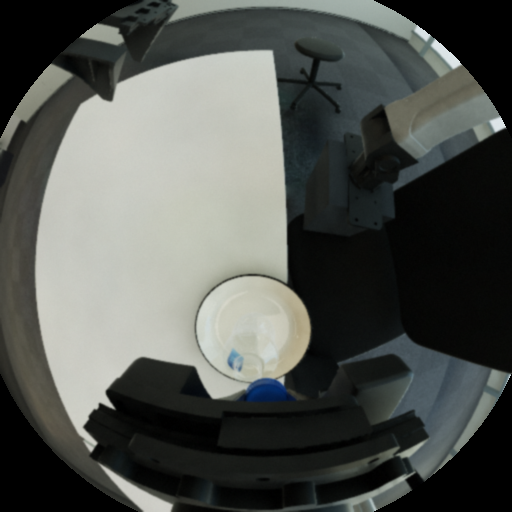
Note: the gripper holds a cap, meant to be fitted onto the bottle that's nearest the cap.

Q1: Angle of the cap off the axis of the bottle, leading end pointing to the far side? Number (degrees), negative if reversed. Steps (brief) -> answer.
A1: If it were straight, the cap would be seen about 38° from end-on
It's seen about 22° from end-on
Its back end leans 38 - 22 = 16° to the near side, so its leading end points to the far side
So: 16

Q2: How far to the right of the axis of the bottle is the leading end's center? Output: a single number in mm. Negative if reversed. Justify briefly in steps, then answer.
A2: Leading end at [266, 396], bottle at [247, 374]
Gap along the axis ≈ 35.2 mm
Pushed straight on, it lands at [265, 374]
Its miss has a component of 18.3 px right
Scale that way ≈ 1.08 px/mm
Offset = 18.3 / 1.08 = 16.9 mm
So: 16.9

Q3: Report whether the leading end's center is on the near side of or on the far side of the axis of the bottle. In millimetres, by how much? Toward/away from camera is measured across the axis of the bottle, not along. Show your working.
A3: Leading end at [266, 396], bottle at [247, 374]
Gap along the axis ≈ 35.2 mm
Pushed straight on, it lands at [265, 374]
Its miss has a component of 2.0 px to the near side
Scale that way ≈ 0.87 px/mm
Offset = 2.0 / 0.87 = 2.3 mm
So: near side, 2.3 mm

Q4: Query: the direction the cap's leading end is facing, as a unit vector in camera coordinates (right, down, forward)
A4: [0.04, 0.33, 0.94]

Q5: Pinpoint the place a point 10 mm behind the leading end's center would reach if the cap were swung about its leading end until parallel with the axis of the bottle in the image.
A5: [266, 403]
